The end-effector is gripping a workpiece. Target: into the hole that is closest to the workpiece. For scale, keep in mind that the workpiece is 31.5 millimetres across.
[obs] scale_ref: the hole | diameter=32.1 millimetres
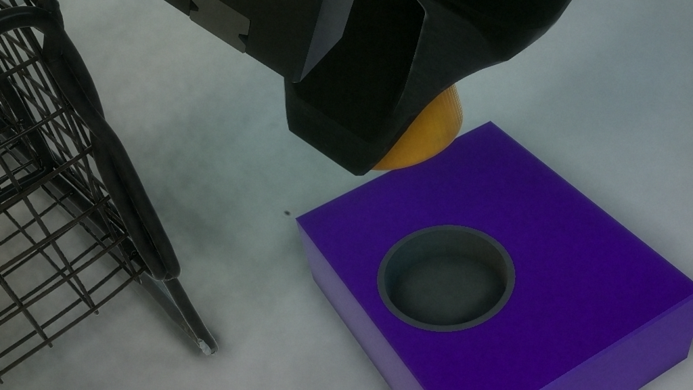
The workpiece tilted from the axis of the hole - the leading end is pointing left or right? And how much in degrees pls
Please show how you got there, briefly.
Leading end at [399, 130]
10 mm back along its center line: [389, 95]
If it were straight, that would be at [394, 97]
The difference has a component of 5.0 px left
At about 4.29 px/mm, that's 5.0 / 4.29 = 1.2 mm
Its top leans asin(1.2 / 10) = 7° that way, so its leading end points right
Final answer: 7° right
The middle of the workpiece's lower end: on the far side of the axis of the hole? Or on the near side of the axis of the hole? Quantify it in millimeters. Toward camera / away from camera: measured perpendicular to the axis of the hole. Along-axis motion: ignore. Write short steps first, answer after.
Leading end at [399, 130], hole at [445, 274]
Gap along the axis ≈ 37.5 mm
Pushed straight in, it lands at [414, 235]
Its miss has a component of 43.1 px to the far side
Scale that way ≈ 2.8 px/mm
Offset = 43.1 / 2.8 = 15.4 mm
Final answer: 15.4 mm to the far side
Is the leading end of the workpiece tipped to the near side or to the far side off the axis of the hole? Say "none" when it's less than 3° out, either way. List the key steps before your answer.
If it were straight, the workpiece would be seen about 51° from end-on
It's seen about 57° from end-on
Its top leans 57 - 51 = 6° to the far side, so its leading end points to the near side
Final answer: Near side
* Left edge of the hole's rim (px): [384, 281]
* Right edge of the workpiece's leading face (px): [463, 115]
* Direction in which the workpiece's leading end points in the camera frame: [0.27, 0.75, 0.60]
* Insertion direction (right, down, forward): [0.16, 0.71, 0.68]
